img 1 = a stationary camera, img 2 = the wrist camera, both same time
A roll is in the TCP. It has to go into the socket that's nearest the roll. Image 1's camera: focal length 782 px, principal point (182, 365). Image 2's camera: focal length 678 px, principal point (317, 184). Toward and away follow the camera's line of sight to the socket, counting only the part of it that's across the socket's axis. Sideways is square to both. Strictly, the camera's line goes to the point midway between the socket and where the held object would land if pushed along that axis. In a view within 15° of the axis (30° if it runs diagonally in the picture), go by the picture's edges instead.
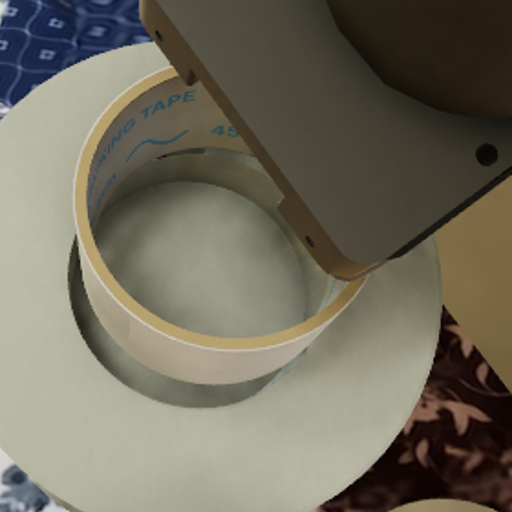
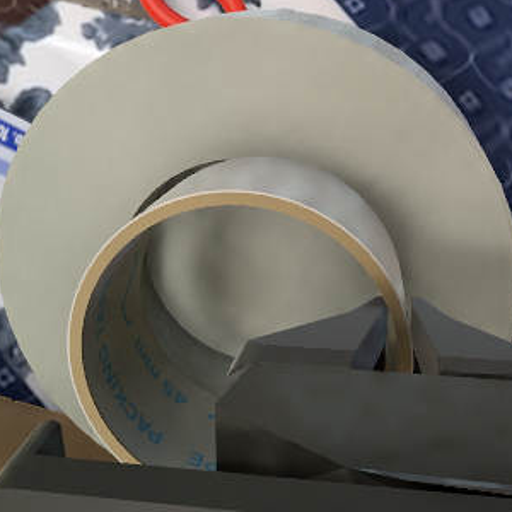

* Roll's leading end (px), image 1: (211, 257)
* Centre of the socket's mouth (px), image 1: (198, 278)
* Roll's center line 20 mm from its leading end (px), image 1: (219, 233)
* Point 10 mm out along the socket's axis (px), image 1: (202, 271)
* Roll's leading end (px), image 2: (264, 292)
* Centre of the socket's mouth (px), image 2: (248, 289)
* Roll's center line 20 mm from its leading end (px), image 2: (254, 318)
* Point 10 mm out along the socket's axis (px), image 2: (242, 304)
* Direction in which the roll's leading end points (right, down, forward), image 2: [0.06, -0.21, 0.98]
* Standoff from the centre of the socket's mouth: 6.4 mm
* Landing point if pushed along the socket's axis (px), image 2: (267, 282)
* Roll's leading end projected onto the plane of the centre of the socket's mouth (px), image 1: (209, 262)
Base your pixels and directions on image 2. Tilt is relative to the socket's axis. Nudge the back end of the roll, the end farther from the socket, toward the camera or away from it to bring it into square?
Away from it
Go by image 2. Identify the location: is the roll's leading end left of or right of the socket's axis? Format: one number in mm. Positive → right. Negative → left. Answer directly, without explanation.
4.7
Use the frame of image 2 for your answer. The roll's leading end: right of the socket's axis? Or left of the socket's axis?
Right
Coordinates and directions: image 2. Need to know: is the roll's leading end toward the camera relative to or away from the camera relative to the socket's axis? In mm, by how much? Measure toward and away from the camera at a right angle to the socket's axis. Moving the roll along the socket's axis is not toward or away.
4.6 mm toward
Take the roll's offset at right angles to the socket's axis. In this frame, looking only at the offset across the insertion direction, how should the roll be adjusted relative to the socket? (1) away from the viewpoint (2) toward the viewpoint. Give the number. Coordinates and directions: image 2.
1
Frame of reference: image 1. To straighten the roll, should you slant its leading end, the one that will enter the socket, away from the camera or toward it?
away
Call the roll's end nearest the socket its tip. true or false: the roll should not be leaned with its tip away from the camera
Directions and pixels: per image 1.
false
